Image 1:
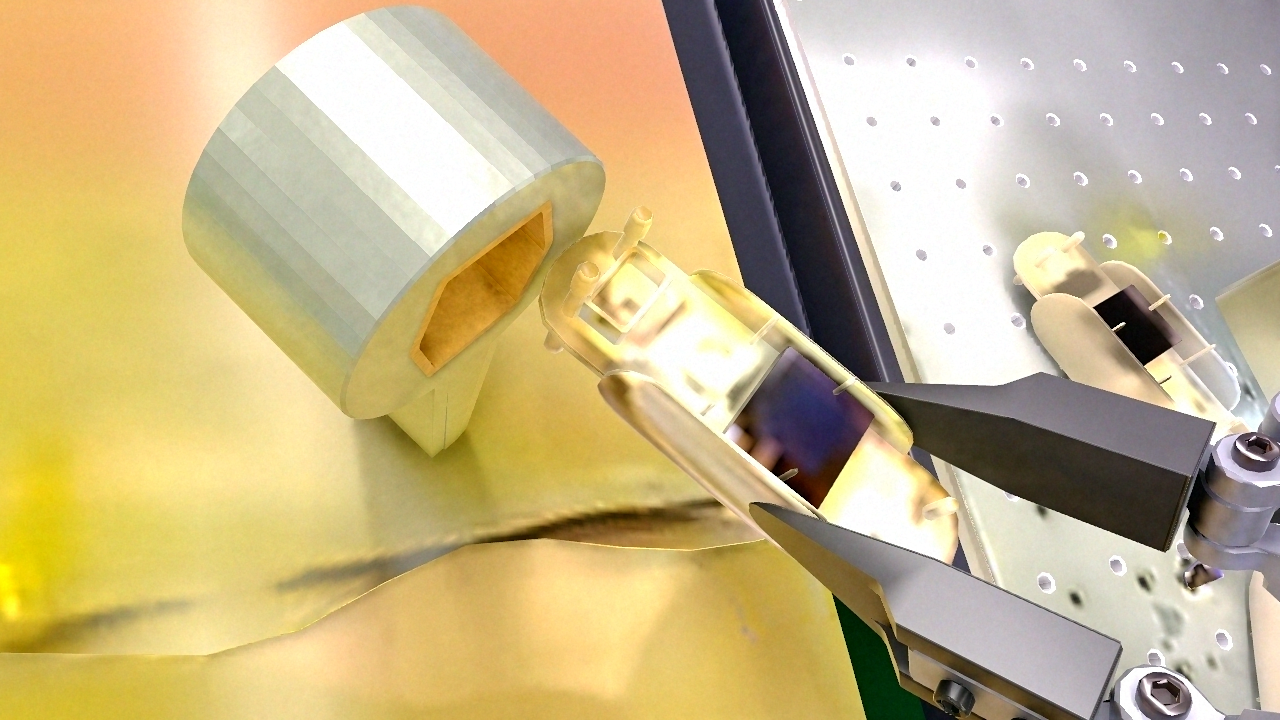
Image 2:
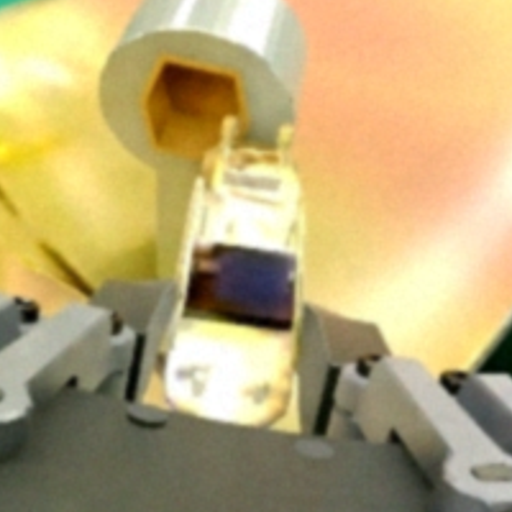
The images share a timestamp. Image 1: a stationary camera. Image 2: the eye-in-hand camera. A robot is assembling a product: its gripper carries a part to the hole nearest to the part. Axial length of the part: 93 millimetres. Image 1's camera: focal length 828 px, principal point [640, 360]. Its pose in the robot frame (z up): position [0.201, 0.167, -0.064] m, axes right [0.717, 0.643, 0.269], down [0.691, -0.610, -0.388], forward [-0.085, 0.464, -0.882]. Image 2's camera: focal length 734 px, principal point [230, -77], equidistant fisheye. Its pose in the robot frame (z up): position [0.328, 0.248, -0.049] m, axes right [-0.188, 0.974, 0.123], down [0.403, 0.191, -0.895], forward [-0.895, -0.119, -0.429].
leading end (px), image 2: [253, 143]
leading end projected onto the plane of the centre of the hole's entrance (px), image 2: [254, 141]
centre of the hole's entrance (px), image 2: [193, 113]
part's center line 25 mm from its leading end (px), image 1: [662, 338]
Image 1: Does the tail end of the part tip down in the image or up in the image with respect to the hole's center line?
up
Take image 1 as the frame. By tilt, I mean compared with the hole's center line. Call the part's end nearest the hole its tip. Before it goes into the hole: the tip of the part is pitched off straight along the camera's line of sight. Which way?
Toward the lens
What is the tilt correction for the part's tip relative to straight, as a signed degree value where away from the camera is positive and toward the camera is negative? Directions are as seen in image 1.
+4°
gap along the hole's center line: 1.1 mm
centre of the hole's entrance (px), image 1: [484, 295]
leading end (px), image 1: [559, 254]
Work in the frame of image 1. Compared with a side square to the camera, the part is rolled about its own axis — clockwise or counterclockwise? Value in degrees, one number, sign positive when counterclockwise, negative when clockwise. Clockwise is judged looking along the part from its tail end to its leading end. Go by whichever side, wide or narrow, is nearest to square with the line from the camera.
-30
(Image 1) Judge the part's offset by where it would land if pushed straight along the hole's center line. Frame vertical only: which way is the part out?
Toward the top
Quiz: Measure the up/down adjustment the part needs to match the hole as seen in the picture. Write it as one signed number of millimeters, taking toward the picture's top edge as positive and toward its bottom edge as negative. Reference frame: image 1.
-14.6 mm
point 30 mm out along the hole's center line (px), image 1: [609, 416]
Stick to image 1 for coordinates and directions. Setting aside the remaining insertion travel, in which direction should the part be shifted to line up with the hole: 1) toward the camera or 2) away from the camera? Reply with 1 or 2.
1
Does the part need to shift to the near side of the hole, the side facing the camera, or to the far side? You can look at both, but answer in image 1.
near
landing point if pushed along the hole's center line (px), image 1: [555, 251]
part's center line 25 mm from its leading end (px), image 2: [247, 205]
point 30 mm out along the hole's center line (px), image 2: [168, 181]
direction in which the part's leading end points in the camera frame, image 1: [-0.77, -0.63, 0.02]
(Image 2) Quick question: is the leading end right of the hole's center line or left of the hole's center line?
right
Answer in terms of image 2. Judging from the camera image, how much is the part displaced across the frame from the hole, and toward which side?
19.7 mm toward the right
